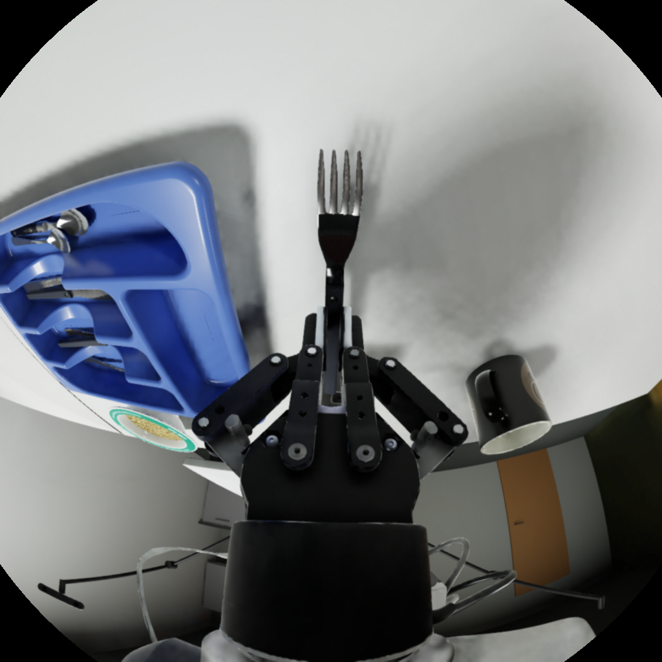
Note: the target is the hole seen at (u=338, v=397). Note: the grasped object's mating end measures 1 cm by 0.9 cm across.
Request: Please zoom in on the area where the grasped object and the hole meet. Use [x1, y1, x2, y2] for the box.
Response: [290, 330, 390, 430]
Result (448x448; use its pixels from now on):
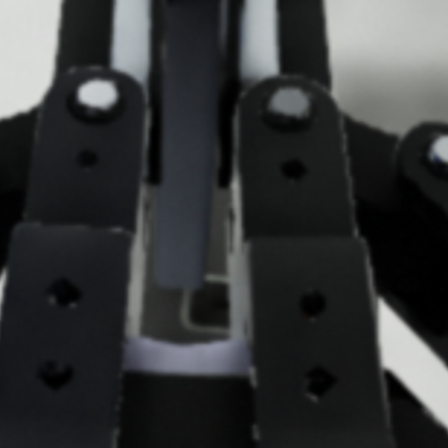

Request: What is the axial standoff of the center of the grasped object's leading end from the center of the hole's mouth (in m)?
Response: 0.0094 m

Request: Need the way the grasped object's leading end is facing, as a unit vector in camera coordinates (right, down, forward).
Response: [-0.03, 0.73, 0.68]

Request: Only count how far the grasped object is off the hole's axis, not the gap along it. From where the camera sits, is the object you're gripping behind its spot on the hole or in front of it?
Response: Behind

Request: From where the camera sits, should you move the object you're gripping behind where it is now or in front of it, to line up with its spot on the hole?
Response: In front

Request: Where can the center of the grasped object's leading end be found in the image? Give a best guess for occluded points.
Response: (180, 272)

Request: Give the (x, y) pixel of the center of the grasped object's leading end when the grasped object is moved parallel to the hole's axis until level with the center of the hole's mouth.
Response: (179, 296)

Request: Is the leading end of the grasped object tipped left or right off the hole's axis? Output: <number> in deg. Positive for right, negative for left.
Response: 0

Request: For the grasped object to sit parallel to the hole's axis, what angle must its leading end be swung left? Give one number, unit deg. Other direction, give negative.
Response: 0

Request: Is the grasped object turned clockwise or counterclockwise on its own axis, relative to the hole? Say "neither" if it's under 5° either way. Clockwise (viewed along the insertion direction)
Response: neither

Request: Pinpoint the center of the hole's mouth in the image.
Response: (218, 304)

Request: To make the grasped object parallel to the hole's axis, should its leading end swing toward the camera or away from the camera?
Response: Away

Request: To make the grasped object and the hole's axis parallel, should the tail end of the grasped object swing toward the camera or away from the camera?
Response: Toward

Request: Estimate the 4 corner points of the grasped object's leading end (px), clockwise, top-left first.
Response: (157, 253), (207, 257), (204, 292), (153, 288)

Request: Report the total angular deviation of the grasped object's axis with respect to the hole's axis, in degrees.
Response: 4°
